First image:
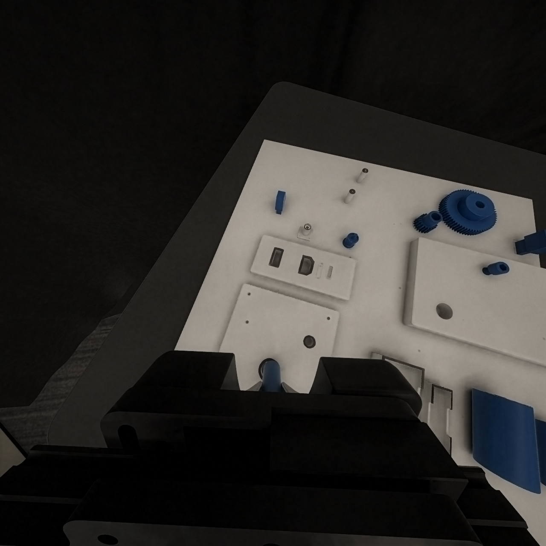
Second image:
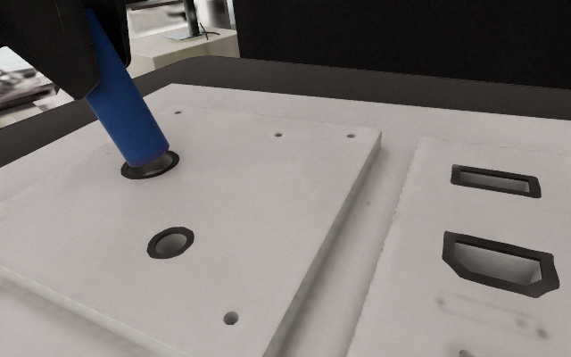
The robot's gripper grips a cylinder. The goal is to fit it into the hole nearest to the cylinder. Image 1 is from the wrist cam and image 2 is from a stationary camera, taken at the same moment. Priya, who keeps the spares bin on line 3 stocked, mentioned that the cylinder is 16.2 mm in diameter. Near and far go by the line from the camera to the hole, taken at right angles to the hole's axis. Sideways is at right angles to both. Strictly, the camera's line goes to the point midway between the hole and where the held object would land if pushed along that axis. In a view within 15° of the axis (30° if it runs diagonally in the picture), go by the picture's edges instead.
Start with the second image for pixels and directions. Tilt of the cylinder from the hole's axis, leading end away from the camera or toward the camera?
toward

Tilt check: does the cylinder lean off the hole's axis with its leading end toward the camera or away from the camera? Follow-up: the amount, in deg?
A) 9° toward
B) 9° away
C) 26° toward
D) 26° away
A

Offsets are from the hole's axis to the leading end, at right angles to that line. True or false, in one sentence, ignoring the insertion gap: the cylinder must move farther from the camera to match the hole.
True, it must move farther from the camera.

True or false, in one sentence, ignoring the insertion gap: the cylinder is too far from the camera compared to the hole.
False, it is not too far from the camera.
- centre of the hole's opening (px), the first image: (269, 370)
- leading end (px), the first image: (271, 368)
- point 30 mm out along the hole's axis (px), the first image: (268, 380)
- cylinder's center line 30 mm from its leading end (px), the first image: (271, 388)
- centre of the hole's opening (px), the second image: (150, 163)
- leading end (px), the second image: (150, 155)
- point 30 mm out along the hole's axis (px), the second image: (124, 88)
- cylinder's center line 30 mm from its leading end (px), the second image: (103, 79)
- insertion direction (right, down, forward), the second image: [0.07, 0.83, 0.55]
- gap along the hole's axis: 5.2 mm
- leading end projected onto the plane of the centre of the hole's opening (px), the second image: (154, 167)
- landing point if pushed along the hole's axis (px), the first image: (272, 367)

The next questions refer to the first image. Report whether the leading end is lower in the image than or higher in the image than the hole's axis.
higher

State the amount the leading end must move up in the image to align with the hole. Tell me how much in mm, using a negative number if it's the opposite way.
-2.9
